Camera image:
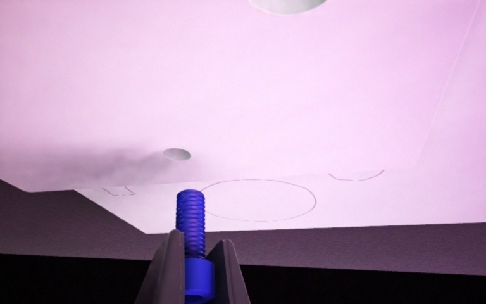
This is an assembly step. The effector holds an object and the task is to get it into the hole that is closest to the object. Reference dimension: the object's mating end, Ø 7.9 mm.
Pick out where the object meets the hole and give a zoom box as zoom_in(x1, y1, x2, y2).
zoom_in(70, 34, 340, 304)
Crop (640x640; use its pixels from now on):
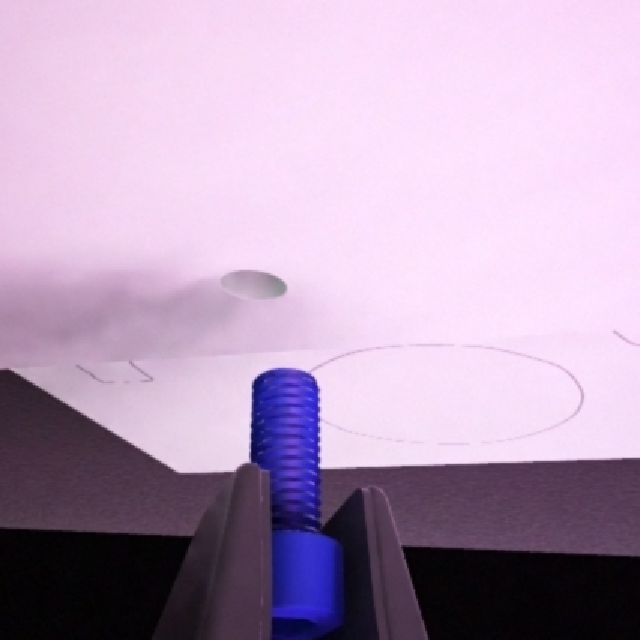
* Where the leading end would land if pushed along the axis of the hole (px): (298, 257)
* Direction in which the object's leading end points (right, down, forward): [-0.07, -0.81, 0.59]
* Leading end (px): (286, 384)
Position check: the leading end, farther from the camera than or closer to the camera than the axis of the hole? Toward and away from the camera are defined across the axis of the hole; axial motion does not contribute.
Closer
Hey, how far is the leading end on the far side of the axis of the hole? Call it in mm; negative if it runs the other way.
-9.7
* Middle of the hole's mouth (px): (253, 286)
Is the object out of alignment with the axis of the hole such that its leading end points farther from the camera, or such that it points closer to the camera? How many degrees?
9° farther
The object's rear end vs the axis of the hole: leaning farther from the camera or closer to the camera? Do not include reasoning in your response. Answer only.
Closer
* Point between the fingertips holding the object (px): (297, 504)
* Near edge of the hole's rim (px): (254, 271)
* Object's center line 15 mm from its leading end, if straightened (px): (273, 512)
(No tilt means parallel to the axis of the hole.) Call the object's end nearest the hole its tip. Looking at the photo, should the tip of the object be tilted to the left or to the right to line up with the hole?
To the right.
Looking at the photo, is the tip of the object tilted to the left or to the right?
To the left.
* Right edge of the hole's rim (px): (286, 290)
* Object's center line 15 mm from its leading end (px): (284, 505)
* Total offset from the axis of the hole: 11.1 mm
